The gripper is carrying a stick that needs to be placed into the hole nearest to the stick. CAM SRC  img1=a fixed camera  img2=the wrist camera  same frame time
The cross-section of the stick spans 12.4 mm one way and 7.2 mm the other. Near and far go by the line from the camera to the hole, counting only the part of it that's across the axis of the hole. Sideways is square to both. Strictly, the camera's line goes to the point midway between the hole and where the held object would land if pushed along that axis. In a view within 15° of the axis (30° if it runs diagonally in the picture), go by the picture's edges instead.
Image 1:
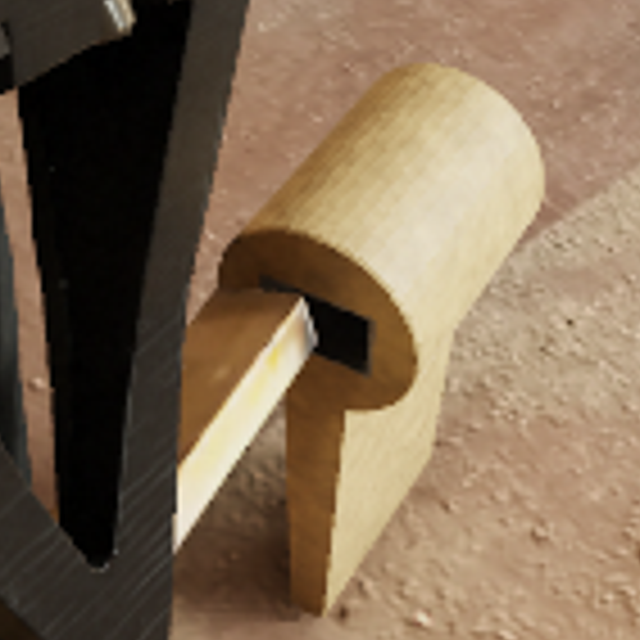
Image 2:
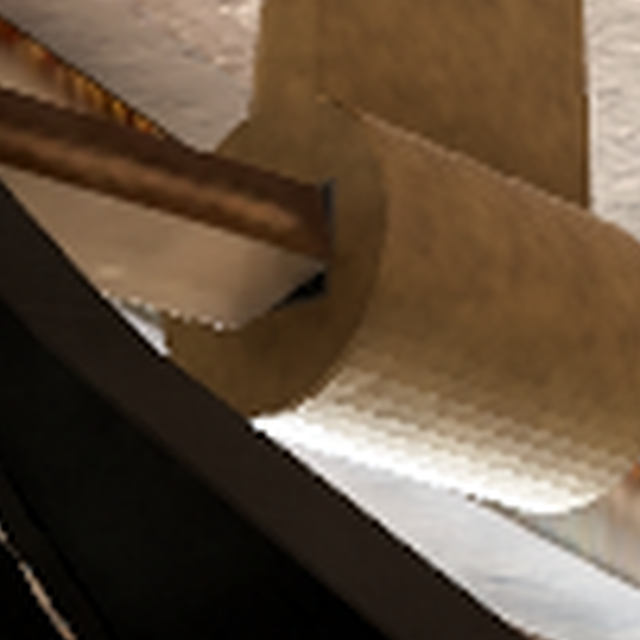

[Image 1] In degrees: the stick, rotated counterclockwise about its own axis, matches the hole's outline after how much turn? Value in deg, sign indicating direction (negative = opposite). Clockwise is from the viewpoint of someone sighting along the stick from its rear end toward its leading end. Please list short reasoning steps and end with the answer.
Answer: Across its leading end, its midline runs from (225, 307) to (314, 314)
Matched to the hole, that would run from (222, 295) to (316, 327)
So it's rolled about 19° counterclockwise
=> -19
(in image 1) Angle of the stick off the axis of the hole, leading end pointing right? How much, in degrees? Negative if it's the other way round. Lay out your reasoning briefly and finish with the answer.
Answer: Leading end at (269, 311)
20 mm back along its center line: (194, 417)
If it were straight, that would be at (182, 415)
The difference has a component of 10.8 px right
At about 9.0 px/mm, that's 10.8 / 9.0 = 1.2 mm
Its rear end leans asin(1.2 / 20) = 3° that way, so its leading end points left
=> -3
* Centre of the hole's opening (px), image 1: (315, 326)
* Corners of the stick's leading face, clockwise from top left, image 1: (216, 284), (306, 290), (322, 338), (234, 331)
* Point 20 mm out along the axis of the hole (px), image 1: (233, 429)
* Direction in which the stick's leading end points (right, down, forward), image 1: [0.31, -0.72, 0.62]
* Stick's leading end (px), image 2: (282, 260)
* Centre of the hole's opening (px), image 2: (267, 253)
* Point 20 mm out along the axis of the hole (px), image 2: (86, 187)
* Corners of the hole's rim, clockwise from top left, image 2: (215, 216), (330, 183), (324, 293), (206, 320)
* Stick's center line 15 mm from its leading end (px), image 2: (135, 218)
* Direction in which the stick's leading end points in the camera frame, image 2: [0.78, 0.34, 0.53]
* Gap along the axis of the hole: 2.7 mm
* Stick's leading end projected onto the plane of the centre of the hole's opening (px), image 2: (306, 269)
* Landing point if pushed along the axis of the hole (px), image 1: (280, 298)
